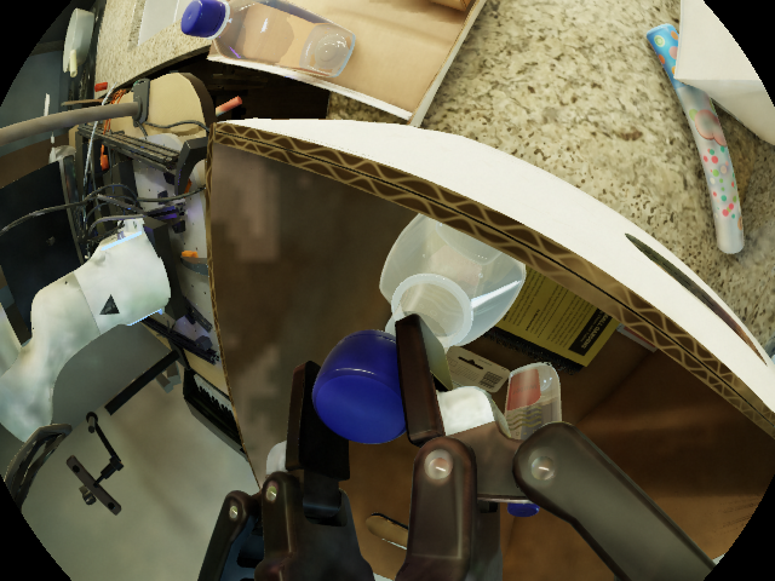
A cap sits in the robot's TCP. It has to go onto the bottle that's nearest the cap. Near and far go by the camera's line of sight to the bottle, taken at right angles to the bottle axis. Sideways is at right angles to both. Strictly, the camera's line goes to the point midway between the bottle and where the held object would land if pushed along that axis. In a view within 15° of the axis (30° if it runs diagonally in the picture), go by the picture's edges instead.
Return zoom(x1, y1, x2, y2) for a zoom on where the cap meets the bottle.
zoom(320, 250, 510, 440)
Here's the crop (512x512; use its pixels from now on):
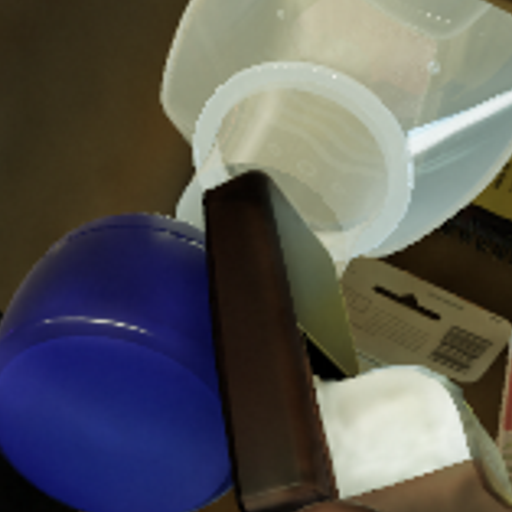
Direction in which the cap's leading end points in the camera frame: [0.15, -0.32, 0.93]
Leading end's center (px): [149, 317]
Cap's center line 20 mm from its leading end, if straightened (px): [70, 432]
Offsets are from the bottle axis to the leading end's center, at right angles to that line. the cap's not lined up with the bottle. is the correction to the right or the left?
to the right
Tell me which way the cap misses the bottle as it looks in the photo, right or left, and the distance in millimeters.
Left, 7 millimeters
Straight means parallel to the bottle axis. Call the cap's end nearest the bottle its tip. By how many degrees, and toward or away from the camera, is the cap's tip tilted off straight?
14 degrees, away from the camera.
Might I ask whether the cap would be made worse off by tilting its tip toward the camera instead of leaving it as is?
No
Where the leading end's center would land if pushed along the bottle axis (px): [187, 261]
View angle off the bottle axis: 41°
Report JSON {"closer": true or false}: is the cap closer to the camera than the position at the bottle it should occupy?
{"closer": false}
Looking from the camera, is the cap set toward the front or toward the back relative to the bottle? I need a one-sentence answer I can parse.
It is set toward the back.
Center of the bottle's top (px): [259, 242]
